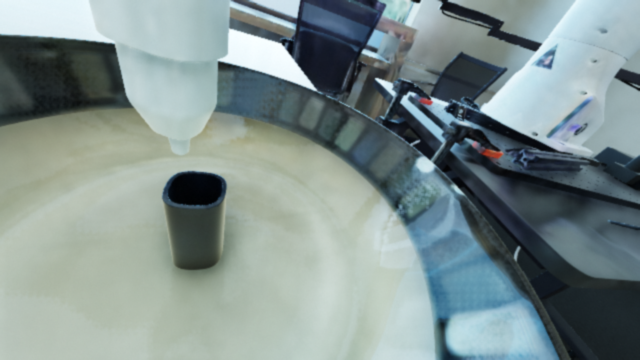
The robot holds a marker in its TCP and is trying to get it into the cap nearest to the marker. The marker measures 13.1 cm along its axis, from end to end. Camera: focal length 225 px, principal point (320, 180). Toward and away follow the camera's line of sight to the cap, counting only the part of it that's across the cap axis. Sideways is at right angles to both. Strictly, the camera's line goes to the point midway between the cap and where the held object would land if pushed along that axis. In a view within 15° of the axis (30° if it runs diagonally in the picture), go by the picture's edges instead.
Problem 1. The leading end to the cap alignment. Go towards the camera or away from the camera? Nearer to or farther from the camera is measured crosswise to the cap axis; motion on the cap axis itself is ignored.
away

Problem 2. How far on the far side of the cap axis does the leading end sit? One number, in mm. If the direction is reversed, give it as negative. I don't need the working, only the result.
-6
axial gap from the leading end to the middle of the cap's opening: 18 mm

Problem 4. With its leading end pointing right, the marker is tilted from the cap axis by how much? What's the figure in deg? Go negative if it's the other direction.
1

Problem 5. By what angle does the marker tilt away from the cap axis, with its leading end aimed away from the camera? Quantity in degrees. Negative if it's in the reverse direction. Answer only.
1
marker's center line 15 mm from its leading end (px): (175, 95)
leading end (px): (181, 153)
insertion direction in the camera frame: [-0.30, 0.75, 0.59]
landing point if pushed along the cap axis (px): (184, 203)
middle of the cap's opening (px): (196, 188)
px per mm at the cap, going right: 3.5
